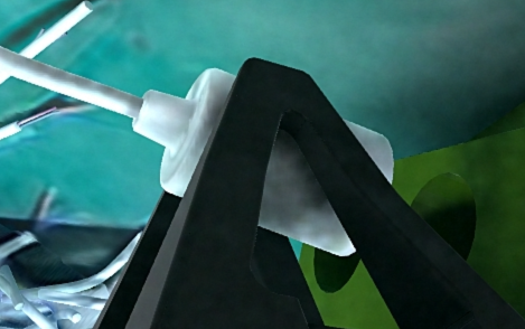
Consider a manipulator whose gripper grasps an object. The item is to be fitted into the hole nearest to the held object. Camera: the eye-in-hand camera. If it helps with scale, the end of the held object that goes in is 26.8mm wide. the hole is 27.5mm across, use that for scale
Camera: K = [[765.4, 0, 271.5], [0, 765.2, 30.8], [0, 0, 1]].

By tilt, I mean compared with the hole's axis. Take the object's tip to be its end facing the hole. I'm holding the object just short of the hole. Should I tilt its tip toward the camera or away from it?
Away from the camera.

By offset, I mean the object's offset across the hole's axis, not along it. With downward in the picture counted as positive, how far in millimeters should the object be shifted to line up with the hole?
+2 mm

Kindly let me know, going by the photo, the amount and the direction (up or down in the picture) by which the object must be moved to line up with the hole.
Down, 2 mm

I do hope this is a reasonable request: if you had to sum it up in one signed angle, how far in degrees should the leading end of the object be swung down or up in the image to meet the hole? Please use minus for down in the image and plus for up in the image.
+2°

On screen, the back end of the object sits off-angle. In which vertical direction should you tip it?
Down

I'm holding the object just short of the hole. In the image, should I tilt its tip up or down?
Up

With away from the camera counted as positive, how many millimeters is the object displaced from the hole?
-3 mm

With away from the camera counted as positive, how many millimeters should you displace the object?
3 mm
